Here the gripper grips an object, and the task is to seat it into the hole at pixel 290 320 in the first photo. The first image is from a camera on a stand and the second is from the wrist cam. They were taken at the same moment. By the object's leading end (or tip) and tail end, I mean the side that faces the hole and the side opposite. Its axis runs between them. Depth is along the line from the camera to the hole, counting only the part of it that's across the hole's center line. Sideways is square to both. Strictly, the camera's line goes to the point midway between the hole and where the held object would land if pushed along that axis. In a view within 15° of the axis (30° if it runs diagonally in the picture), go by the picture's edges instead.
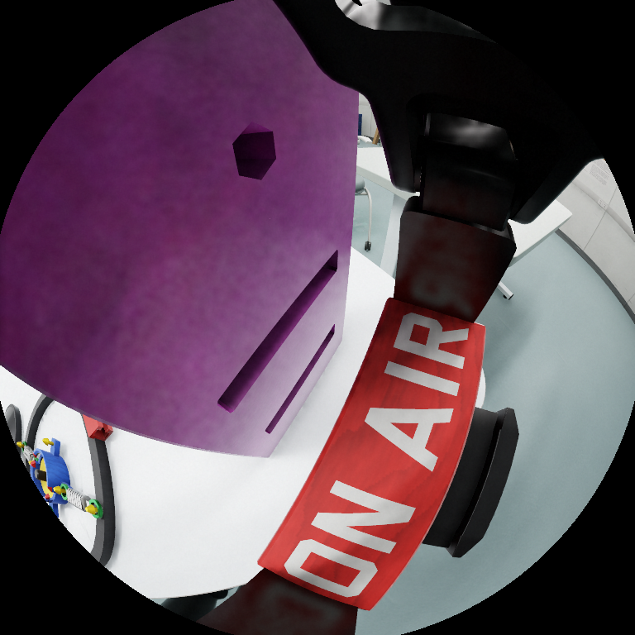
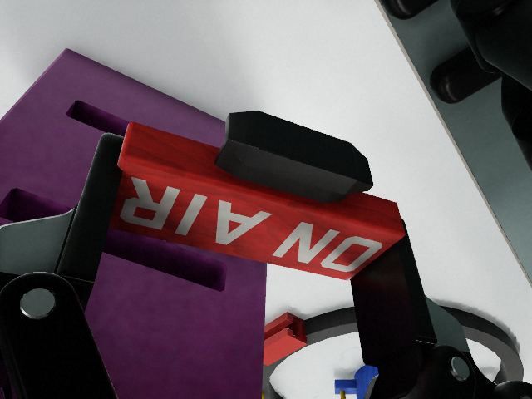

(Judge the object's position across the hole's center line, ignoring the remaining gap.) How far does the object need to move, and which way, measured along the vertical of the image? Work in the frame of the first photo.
22.9 mm toward the top
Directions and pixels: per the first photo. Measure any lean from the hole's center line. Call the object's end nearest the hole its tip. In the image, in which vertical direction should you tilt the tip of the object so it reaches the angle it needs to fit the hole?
Up
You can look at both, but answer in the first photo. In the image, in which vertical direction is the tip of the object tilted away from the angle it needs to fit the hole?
Down
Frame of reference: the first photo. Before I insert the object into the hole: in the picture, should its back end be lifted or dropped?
Dropped
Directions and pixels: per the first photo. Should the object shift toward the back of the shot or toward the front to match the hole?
Toward the back
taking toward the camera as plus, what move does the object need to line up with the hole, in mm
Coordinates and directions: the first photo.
-19.6 mm
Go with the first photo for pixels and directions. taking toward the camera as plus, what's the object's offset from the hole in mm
+19.6 mm
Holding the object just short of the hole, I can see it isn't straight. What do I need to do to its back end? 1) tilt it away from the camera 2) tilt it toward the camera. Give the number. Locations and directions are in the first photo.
1
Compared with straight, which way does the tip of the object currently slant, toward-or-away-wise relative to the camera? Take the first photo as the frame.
Away from the camera
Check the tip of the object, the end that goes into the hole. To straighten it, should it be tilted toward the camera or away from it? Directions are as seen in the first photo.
Toward the camera
